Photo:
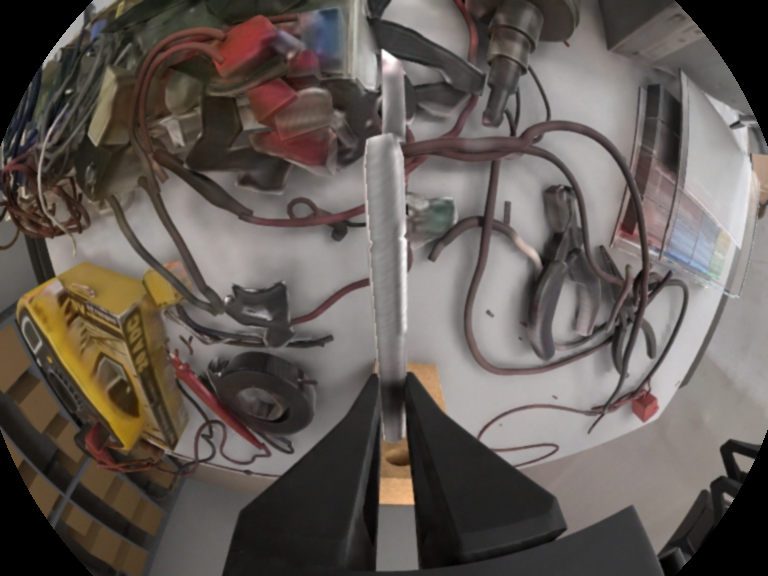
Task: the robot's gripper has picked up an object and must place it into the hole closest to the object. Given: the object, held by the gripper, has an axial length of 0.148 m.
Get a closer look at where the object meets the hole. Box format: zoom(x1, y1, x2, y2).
zoom(330, 370, 450, 490)
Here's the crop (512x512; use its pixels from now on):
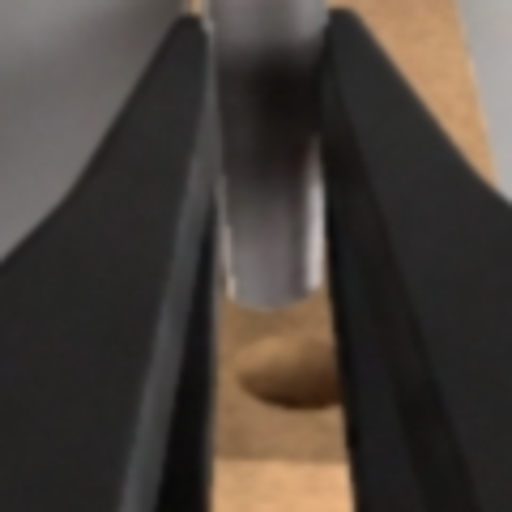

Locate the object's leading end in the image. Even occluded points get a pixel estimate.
(271, 295)

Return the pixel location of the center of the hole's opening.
(297, 372)

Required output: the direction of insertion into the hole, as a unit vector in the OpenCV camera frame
[-0.16, 0.89, 0.42]

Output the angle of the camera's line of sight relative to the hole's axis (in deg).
32 degrees

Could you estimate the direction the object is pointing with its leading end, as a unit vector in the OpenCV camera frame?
[0.04, 0.86, 0.51]

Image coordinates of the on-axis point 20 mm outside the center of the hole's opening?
(337, 275)

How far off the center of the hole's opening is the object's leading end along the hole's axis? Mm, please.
2.7 mm

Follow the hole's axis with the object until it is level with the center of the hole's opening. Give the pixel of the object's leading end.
(267, 307)

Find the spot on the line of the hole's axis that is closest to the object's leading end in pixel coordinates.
(302, 361)

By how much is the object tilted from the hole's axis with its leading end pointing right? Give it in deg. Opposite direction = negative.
+9

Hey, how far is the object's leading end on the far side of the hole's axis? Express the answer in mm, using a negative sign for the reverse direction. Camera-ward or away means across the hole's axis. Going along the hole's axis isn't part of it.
+7.4

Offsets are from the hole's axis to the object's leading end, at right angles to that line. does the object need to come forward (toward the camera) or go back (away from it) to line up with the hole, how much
forward, 7.4 mm

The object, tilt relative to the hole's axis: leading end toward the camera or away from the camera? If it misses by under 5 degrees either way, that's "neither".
Away

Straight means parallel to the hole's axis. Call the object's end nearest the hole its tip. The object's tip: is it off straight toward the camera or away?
Away, by 8°.

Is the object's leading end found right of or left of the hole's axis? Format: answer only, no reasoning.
Left
